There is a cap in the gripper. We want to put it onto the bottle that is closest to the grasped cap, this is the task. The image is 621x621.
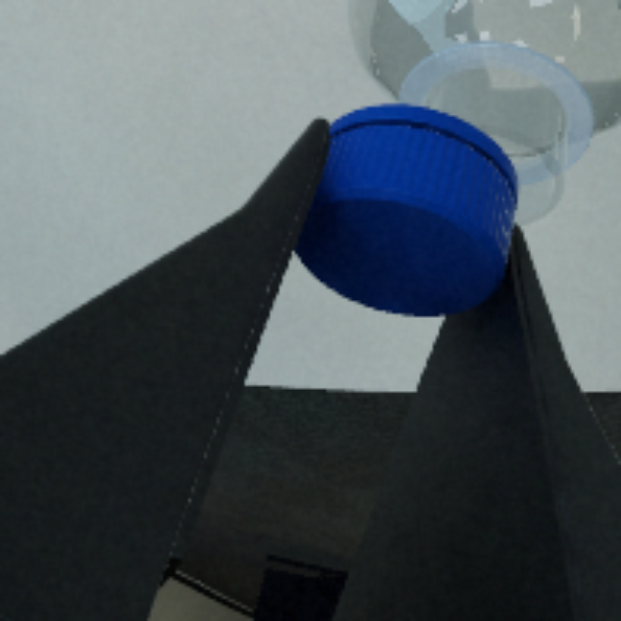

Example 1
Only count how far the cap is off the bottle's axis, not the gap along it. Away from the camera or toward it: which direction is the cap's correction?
Away from the camera.
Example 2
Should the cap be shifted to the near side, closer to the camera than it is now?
No
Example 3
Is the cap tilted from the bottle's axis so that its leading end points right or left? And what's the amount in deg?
Right, 1°
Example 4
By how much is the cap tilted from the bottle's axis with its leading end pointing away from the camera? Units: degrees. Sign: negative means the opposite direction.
-1
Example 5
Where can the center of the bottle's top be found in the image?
(485,180)
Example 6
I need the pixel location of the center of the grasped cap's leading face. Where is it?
(415,177)
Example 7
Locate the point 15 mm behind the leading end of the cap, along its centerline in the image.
(393,262)
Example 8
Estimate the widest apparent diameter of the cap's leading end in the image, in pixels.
208 px
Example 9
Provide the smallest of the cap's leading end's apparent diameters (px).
130 px
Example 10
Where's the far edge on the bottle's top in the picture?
(473,227)
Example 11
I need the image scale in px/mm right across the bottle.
6.6
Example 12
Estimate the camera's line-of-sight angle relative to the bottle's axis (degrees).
50°
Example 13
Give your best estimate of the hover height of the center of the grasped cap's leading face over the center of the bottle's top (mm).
3.9 mm
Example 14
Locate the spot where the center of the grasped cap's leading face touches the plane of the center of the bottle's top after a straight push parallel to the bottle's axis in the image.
(420,157)
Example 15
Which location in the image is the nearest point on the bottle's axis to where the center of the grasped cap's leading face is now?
(482,201)
